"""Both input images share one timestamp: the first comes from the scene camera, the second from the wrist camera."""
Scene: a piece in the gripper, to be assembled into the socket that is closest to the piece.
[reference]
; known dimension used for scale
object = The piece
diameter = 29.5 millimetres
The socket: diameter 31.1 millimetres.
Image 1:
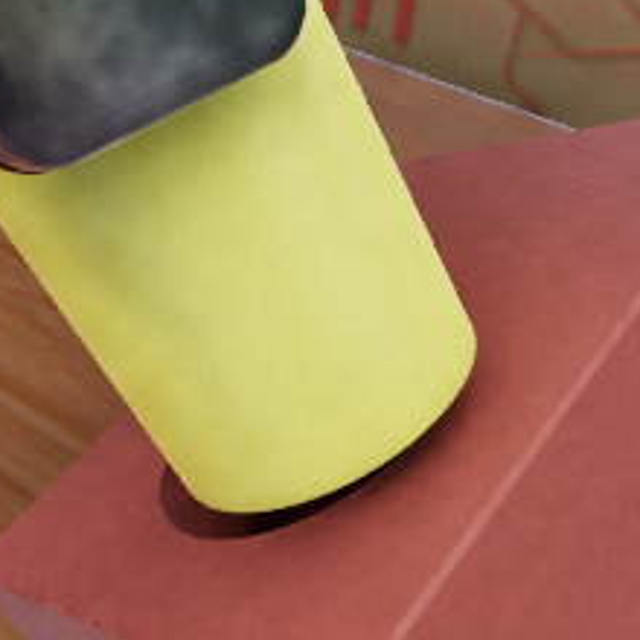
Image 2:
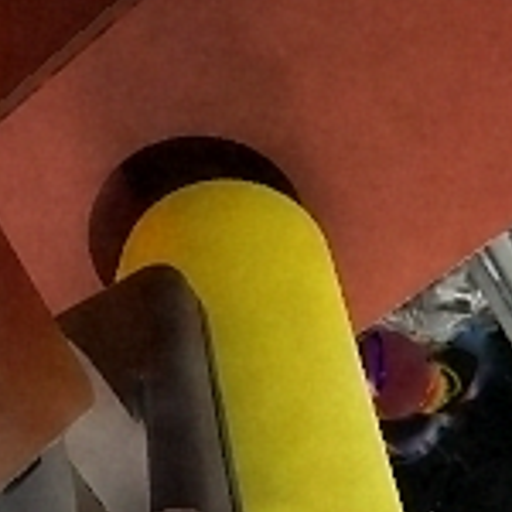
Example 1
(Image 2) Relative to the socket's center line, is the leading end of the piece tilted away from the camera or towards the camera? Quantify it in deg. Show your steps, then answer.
If it were straight, the piece would be seen about 29° from end-on
It's seen about 28° from end-on
Its rear end leans 29 - 28 = 1° towards the camera, so its leading end points away from the camera
Final answer: away, 1°

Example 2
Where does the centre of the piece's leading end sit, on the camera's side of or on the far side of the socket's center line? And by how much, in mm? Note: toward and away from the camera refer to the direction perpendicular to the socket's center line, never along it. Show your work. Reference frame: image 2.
Image 2: leading end at [226, 277], socket at [198, 239]
Image 1: leading end at [324, 402], socket at [296, 424]
Let g be the gap along the axis, d the offset away from image 2's camera, and s the offset to the right in image 2
s ≈ 4.1 mm
In image 2 it looks 5.0 mm out along the axis: 0.45 g + 0.89 d - 0.04 s = 5.0
In image 1 it looks 0.3 mm out along the axis: 0.88 g - 0.47 d - 0.08 s = 0.3
Solving: g = 3.0 mm, d = 4.3 mm
Final answer: far side, 4.3 mm
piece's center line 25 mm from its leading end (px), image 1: [183, 160]
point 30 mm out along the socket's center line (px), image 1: [128, 150]
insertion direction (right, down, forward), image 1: [0.46, 0.73, 0.50]
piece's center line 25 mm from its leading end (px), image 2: [226, 387]
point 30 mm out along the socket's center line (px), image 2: [189, 368]
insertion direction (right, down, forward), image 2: [-0.02, -0.33, 0.94]
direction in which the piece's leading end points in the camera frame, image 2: [-0.02, -0.31, 0.95]
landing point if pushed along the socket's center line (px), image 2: [226, 267]
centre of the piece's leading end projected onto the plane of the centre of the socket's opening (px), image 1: [339, 426]
